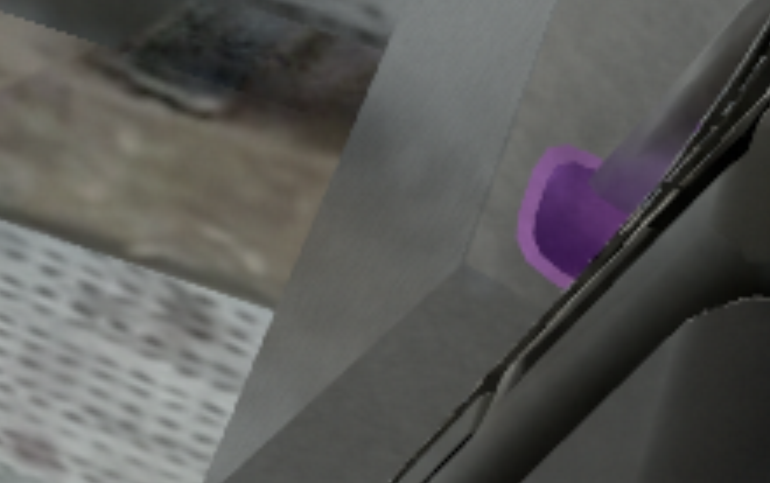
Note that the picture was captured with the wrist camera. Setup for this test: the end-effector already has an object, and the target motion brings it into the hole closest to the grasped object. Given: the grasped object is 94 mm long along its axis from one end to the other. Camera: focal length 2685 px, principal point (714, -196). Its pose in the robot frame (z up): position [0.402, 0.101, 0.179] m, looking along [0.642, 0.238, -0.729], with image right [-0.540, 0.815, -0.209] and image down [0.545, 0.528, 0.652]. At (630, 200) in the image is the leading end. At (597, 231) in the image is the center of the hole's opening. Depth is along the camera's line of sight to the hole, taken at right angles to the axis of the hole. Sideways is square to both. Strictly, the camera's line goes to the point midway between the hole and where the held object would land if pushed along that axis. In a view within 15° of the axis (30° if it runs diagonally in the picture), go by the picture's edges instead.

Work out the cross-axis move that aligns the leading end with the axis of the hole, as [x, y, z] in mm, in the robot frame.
[0.0, -0.7, 1.8]

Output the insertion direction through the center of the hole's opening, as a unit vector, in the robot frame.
[1.00, 0.00, 0.00]

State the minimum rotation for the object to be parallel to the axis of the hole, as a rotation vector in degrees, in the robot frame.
[0, -11, -4]

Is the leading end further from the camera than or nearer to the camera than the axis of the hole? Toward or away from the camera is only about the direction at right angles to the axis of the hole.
Further

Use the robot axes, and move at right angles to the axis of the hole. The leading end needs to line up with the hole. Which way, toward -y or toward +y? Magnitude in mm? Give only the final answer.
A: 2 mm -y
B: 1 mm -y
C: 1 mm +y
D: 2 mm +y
B

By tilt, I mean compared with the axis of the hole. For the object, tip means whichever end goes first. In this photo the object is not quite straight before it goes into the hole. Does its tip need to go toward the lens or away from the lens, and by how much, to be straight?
Toward the lens, 11°

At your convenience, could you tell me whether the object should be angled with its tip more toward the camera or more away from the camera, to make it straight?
Toward
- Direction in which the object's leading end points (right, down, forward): [-0.43, 0.46, 0.78]
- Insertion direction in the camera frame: [-0.54, 0.55, 0.64]
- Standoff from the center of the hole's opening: 3 mm
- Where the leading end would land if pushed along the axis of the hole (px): (611, 216)
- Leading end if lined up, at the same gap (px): (616, 214)
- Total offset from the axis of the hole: 2 mm
